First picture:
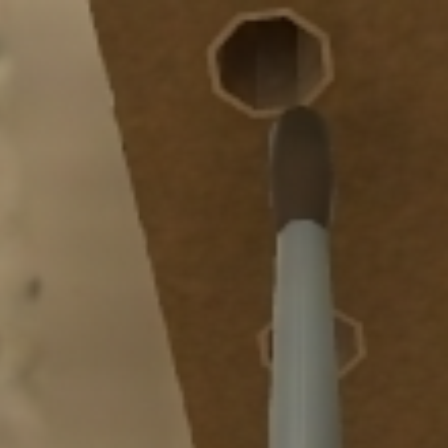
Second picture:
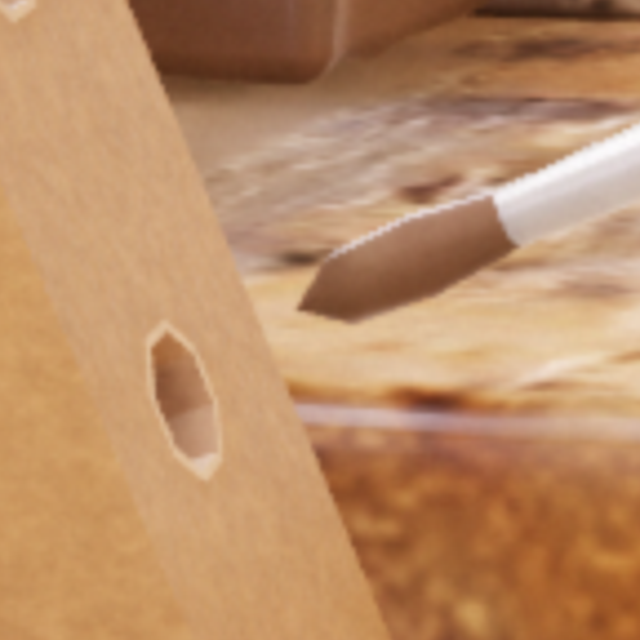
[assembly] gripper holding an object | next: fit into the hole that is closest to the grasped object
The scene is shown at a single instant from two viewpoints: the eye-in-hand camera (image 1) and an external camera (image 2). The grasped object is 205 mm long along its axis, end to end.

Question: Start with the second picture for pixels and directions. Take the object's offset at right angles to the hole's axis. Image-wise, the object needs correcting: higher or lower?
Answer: Lower
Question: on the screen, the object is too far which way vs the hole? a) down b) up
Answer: b
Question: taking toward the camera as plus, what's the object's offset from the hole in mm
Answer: -2.4 mm
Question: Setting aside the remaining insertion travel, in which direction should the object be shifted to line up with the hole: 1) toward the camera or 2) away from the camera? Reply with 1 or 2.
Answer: 1
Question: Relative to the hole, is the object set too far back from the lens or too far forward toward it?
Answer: Too far back from the lens, 2.4 mm.
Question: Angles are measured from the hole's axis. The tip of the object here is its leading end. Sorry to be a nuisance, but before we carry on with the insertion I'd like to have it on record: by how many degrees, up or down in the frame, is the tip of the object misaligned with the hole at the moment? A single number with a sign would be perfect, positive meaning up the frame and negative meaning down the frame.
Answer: -4°
